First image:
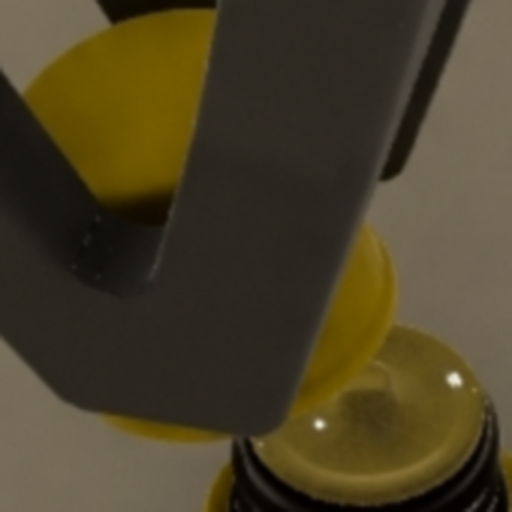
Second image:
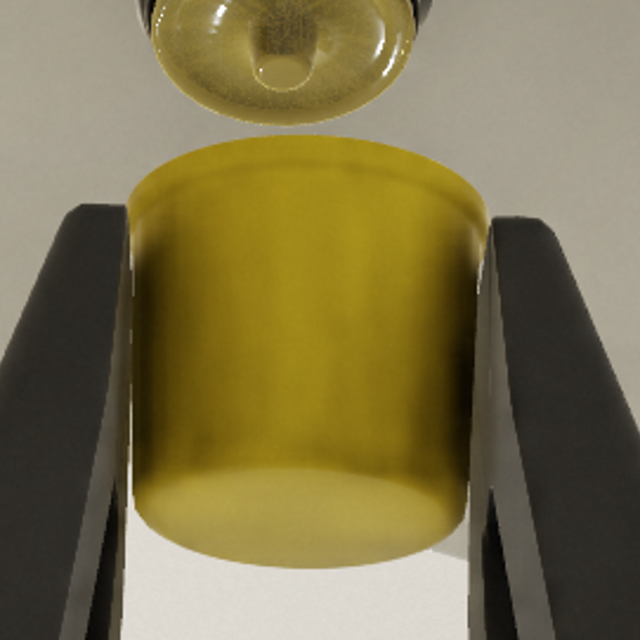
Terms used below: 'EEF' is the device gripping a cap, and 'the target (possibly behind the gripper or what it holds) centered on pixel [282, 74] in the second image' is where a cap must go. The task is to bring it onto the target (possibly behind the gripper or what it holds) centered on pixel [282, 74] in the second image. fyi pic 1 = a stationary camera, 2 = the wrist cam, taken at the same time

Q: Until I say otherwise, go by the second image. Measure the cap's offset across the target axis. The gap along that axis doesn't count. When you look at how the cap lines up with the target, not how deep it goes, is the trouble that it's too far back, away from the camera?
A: Yes
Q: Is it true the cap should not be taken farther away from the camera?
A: Yes
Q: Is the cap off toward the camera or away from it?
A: away
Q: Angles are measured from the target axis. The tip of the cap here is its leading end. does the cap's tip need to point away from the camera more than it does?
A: yes
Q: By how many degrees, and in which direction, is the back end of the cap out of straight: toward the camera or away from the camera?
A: 14°, away from the camera
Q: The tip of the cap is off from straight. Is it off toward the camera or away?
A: toward
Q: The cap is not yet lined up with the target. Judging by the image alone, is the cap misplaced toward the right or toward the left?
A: Toward the right
